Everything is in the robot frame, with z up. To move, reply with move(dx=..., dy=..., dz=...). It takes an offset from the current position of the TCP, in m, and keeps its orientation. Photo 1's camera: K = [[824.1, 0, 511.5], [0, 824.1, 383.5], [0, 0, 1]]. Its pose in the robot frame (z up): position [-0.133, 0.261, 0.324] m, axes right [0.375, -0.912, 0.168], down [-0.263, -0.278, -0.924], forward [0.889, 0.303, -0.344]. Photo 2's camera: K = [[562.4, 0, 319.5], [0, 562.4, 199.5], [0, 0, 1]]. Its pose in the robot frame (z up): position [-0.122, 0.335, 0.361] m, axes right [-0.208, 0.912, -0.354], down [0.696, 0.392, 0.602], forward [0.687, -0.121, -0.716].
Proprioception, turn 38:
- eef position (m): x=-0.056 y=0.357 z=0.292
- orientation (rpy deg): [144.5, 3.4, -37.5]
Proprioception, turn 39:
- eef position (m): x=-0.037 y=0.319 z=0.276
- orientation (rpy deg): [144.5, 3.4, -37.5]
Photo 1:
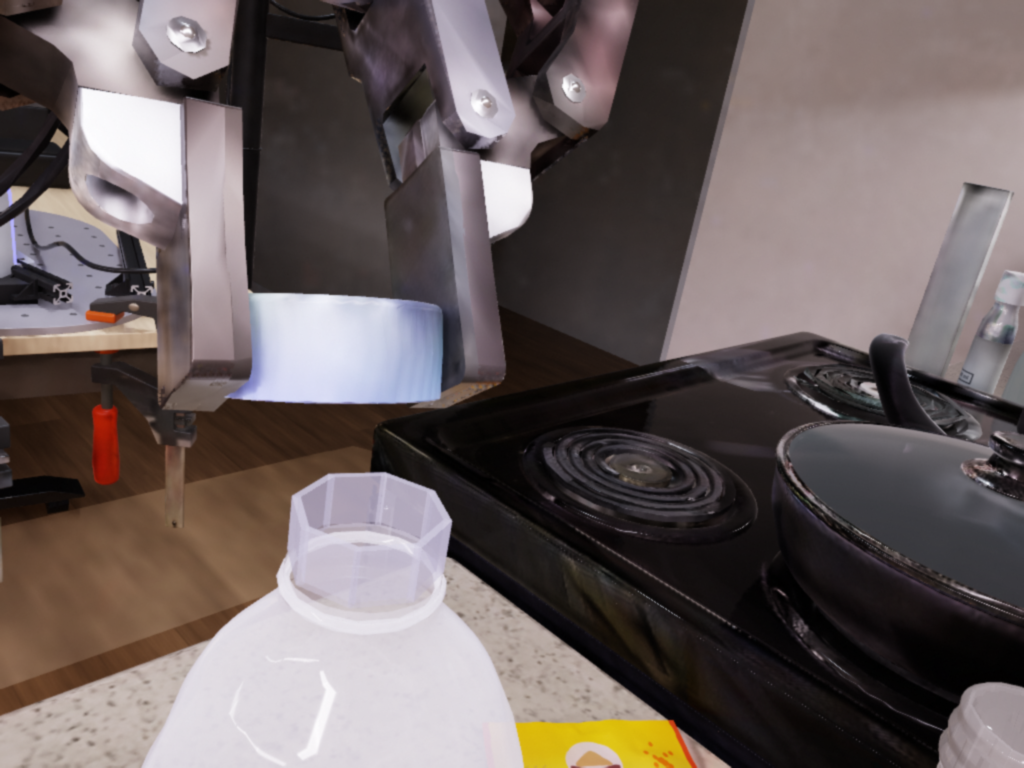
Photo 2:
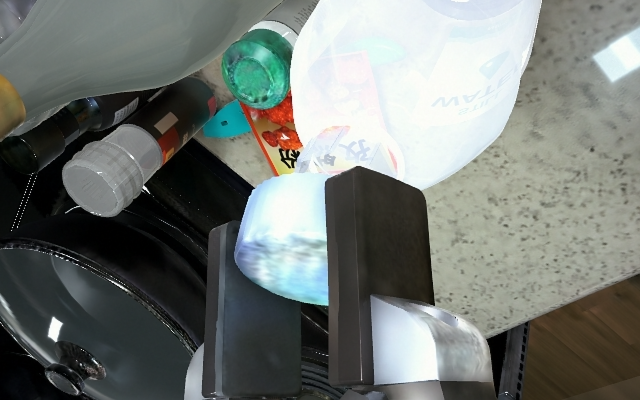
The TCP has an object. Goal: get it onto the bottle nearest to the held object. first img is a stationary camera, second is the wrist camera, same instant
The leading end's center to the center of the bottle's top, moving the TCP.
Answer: move(dx=0.014, dy=-0.002, dz=-0.025)

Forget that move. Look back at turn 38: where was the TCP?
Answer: x=-0.056 y=0.357 z=0.292

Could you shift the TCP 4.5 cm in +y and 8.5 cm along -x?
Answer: move(dx=-0.085, dy=0.045, dz=0.000)
